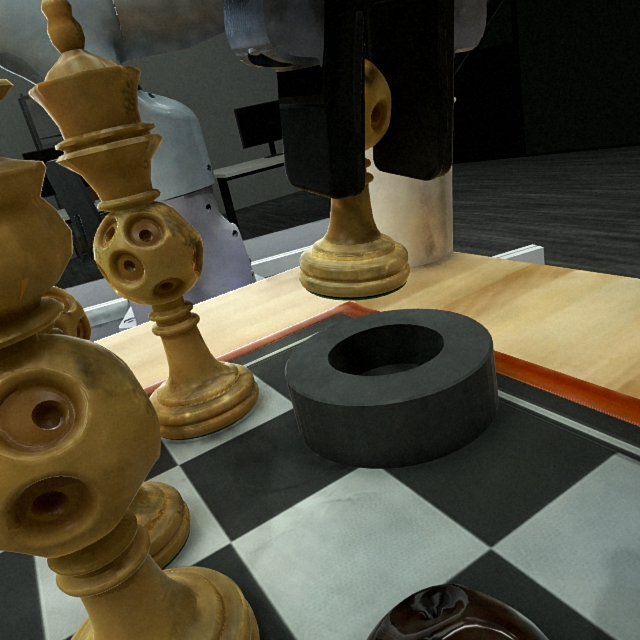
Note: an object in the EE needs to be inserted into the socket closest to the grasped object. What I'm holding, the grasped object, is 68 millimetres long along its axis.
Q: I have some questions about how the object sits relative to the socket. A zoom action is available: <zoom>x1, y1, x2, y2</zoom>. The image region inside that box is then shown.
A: <zoom>210, 110, 520, 420</zoom>
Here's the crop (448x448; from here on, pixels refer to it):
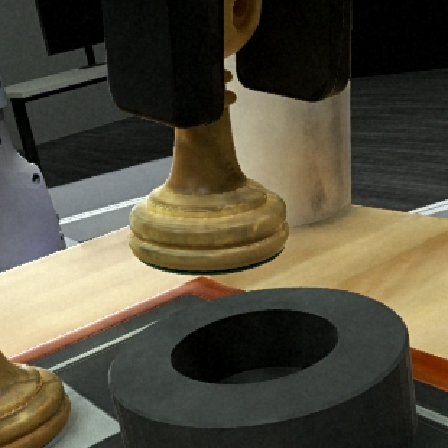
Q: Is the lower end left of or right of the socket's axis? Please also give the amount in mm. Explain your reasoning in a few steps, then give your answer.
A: Lower end at (207, 246), socket at (252, 344)
Gap along the axis ≈ 22.2 mm
Pushed straight in, it lands at (228, 353)
Its miss has a component of 25.8 px left
Scale that way ≈ 5.16 px/mm
Offset = 25.8 / 5.16 = 5.0 mm
Answer: 5.0 mm left
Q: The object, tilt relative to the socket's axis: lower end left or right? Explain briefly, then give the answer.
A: Lower end at (207, 246)
10 mm back along its center line: (205, 194)
If it were straight, that would be at (197, 193)
The difference has a component of 7.5 px right
At about 5.61 px/mm, that's 7.5 / 5.61 = 1.3 mm
Its upper end leans asin(1.3 / 10) = 7° that way, so its lower end points left
Answer: left
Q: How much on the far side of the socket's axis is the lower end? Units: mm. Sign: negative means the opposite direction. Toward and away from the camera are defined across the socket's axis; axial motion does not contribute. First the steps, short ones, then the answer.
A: Lower end at (207, 246), socket at (252, 344)
Gap along the axis ≈ 22.2 mm
Pushed straight in, it lands at (228, 353)
Its miss has a component of 4.3 px closer to the camera
Scale that way ≈ 2.21 px/mm
Offset = 4.3 / 2.21 = 1.9 mm
Answer: -1.9
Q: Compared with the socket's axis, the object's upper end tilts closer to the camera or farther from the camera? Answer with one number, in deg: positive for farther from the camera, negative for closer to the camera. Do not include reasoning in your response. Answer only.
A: -4
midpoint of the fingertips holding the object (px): (229, 96)
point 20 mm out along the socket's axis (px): (235, 248)
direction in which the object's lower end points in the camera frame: [0.07, 0.90, 0.43]
